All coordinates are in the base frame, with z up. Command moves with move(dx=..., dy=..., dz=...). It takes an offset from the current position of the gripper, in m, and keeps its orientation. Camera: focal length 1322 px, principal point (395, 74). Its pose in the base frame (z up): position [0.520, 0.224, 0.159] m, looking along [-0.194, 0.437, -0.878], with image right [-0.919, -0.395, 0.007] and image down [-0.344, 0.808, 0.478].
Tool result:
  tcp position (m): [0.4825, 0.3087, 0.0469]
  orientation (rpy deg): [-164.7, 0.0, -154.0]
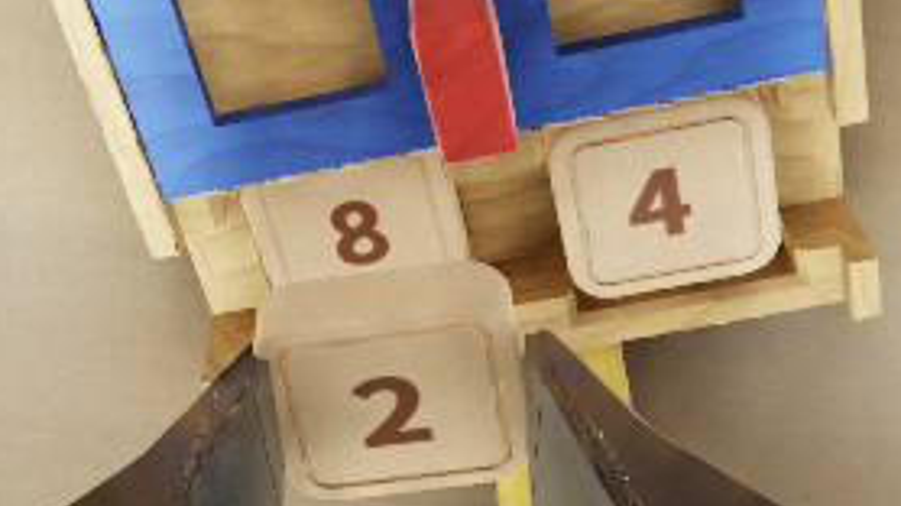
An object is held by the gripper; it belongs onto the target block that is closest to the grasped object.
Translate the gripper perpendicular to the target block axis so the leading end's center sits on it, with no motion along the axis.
move(dx=0.0026, dy=0.0069, dz=0.0000)
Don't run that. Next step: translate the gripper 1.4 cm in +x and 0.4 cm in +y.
move(dx=0.0140, dy=0.0040, dz=0.0000)
